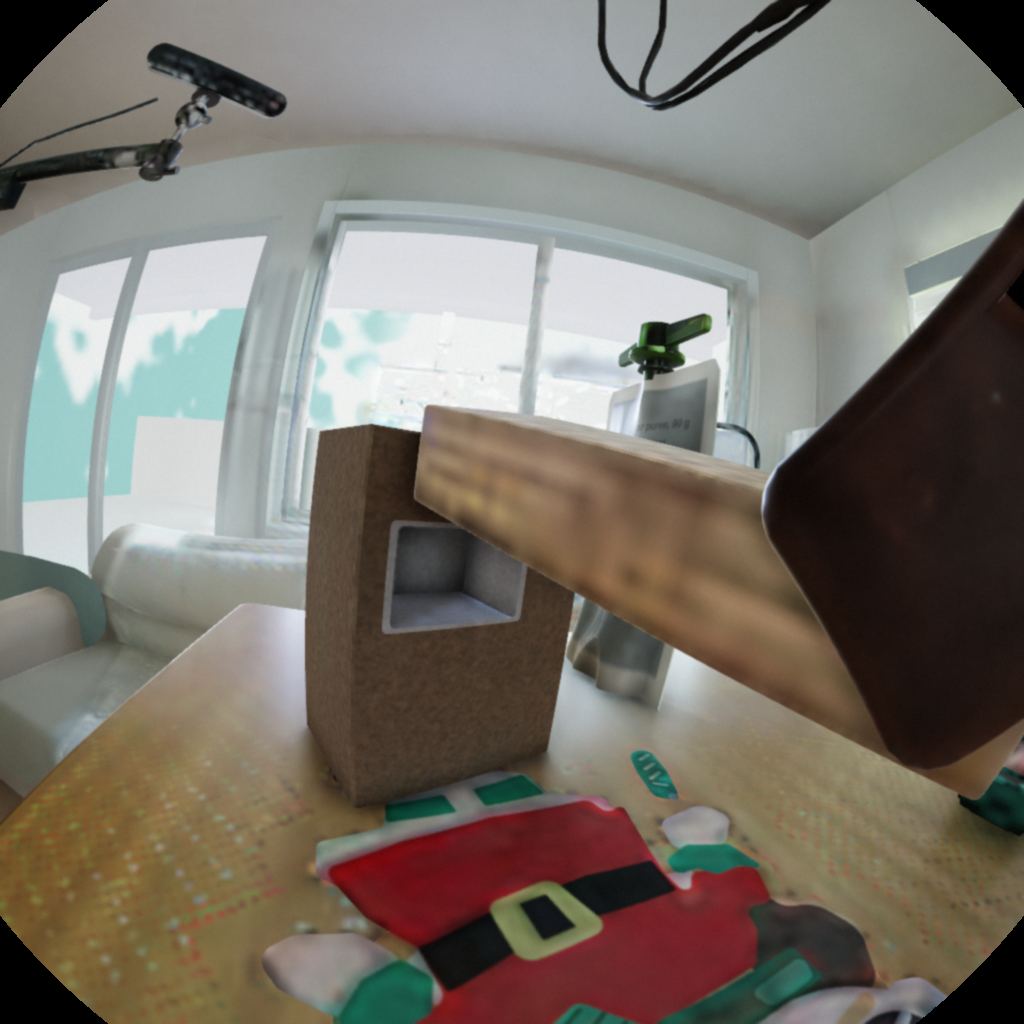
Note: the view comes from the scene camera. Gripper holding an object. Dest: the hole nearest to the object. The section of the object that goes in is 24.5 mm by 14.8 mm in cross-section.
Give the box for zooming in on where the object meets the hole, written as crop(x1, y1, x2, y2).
crop(360, 250, 890, 780)
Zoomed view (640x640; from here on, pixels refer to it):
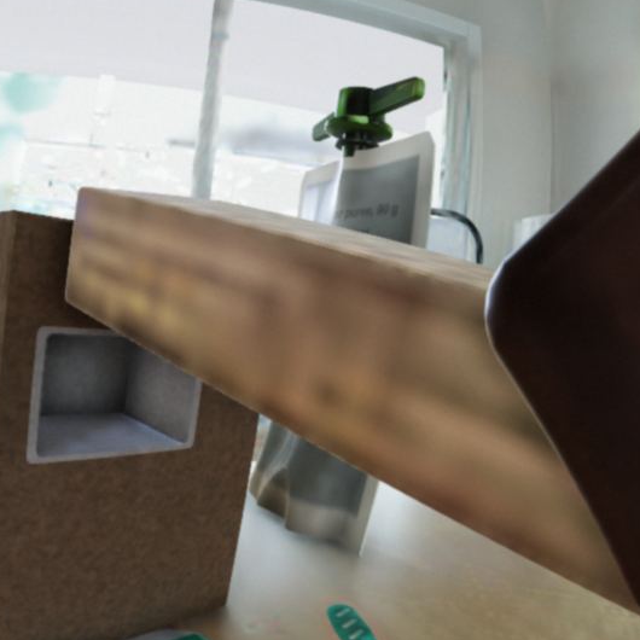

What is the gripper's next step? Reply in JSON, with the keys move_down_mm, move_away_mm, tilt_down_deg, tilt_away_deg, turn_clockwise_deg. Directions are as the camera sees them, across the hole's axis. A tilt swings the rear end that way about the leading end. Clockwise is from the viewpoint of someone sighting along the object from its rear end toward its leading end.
{"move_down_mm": 21.1, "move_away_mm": 4.6, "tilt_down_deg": -9, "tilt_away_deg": -4, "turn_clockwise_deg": 6}

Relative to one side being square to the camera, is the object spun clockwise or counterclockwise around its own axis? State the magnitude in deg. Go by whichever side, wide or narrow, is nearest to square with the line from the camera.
Counterclockwise, 14°

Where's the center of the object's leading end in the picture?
(147, 246)

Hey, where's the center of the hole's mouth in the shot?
(124, 395)

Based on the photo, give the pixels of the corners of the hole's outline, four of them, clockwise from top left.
(46, 332), (201, 340), (187, 443), (35, 457)

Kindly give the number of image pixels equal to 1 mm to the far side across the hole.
5.6

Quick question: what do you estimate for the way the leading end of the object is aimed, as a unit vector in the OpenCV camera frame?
[-0.63, -0.30, 0.72]

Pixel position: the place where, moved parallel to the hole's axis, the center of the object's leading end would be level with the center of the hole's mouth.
(134, 245)

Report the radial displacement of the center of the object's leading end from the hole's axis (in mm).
22 mm
